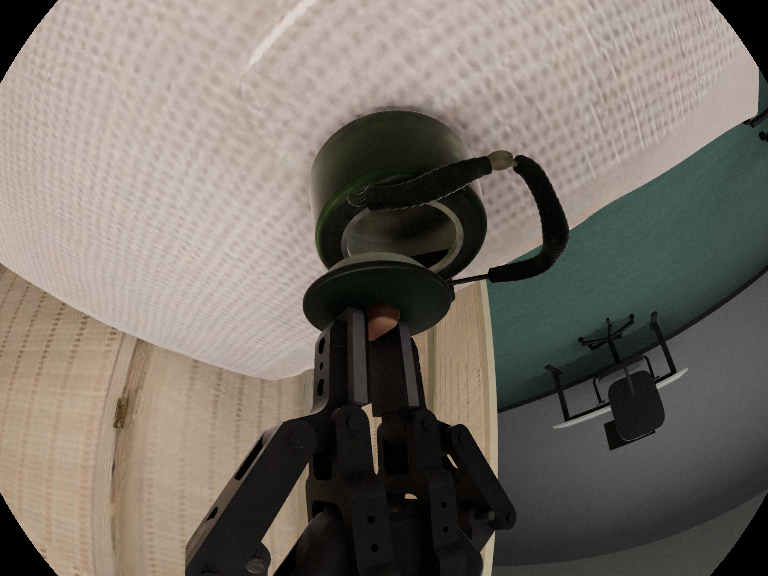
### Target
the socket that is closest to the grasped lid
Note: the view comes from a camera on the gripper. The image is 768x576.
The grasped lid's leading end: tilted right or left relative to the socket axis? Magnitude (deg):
0°
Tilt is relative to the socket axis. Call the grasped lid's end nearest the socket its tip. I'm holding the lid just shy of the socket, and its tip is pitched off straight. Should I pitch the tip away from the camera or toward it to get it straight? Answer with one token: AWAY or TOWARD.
AWAY
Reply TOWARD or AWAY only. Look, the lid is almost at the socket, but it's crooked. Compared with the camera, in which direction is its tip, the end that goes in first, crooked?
TOWARD
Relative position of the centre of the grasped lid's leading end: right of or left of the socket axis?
left
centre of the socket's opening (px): (403, 246)
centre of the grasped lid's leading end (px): (376, 286)
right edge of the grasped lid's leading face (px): (430, 280)
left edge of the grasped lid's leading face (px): (323, 291)
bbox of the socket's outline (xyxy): [347, 202, 457, 280]
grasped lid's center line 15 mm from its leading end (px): (378, 316)
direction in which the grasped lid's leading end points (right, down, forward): [-0.06, -0.83, 0.56]
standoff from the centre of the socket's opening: 22.0 mm
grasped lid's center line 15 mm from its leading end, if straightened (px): (378, 316)
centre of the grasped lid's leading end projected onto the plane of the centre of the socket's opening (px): (373, 249)
